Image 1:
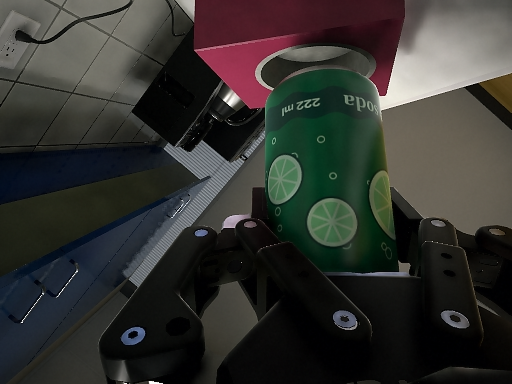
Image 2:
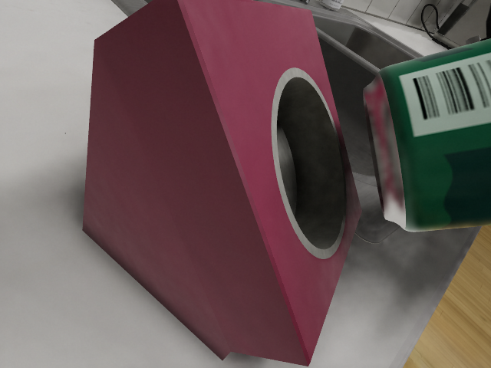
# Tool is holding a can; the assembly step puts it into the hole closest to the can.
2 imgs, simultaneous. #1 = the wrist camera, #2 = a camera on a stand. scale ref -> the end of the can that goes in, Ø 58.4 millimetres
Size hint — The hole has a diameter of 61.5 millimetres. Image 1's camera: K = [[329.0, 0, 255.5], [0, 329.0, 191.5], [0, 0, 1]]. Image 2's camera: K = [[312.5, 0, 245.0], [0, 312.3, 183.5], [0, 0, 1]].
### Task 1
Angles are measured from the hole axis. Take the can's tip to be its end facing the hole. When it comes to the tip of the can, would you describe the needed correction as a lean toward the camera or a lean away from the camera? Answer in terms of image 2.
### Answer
Away
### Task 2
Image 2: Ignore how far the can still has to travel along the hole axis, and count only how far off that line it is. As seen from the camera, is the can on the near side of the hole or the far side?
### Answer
far
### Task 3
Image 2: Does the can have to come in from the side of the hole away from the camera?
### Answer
Yes
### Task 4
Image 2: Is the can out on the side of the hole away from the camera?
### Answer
Yes
